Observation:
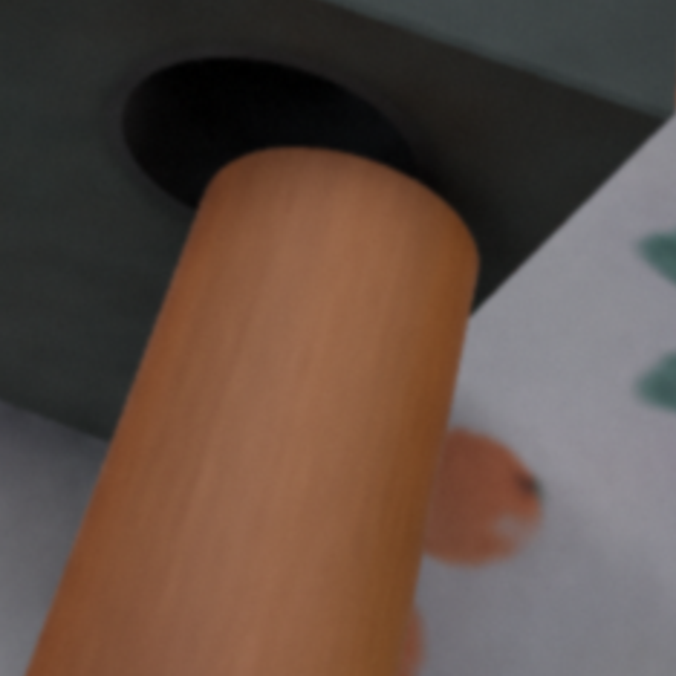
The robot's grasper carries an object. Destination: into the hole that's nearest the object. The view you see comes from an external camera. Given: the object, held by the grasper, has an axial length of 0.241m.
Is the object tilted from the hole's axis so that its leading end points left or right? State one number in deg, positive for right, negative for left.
2

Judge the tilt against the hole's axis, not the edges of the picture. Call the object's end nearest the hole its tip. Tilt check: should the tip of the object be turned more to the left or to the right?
left

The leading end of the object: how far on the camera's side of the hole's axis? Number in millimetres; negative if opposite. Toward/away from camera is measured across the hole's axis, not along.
-5.3

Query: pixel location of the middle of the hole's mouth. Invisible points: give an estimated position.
[263, 153]

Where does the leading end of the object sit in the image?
[338, 228]

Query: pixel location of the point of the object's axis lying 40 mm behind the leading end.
[227, 619]

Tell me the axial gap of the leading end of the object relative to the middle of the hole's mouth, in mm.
2.8 mm

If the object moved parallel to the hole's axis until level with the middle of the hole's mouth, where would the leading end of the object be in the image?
[343, 206]

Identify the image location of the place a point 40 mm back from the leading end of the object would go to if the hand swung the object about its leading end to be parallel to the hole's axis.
[247, 629]
